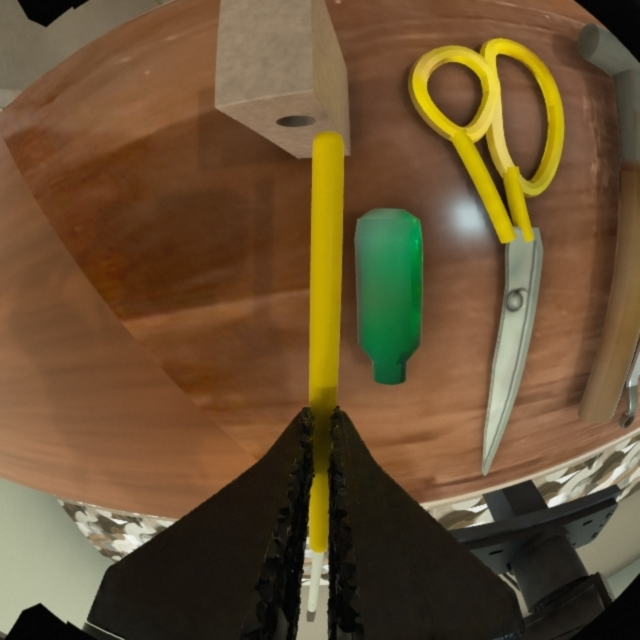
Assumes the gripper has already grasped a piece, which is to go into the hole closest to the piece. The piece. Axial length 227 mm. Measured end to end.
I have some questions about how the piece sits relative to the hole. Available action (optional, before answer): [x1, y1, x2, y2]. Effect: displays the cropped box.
[250, 60, 440, 250]
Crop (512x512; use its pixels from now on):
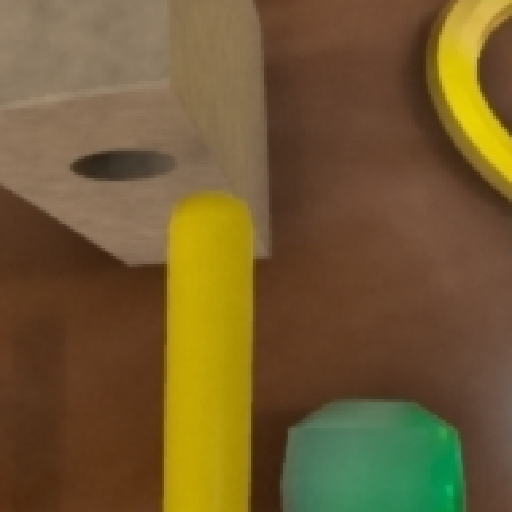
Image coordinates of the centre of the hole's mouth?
(124, 165)
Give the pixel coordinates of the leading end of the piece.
(212, 197)
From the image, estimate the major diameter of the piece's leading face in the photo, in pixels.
75
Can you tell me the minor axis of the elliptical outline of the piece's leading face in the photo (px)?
24
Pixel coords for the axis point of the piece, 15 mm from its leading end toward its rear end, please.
(207, 344)
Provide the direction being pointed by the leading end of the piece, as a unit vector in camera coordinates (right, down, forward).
[0.03, -0.97, -0.24]
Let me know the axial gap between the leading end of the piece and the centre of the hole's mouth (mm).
6
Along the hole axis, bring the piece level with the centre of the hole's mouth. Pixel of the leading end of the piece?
(210, 143)
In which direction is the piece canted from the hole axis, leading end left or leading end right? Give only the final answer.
Right
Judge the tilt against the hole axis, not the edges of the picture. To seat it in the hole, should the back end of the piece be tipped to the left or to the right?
right
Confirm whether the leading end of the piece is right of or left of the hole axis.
Right
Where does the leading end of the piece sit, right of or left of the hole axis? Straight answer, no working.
Right
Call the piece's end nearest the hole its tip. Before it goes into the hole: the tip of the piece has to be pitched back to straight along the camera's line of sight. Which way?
Toward the lens
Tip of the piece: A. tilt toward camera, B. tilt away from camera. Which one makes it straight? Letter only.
A
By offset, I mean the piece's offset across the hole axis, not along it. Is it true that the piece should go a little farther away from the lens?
Yes
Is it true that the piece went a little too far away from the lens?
No
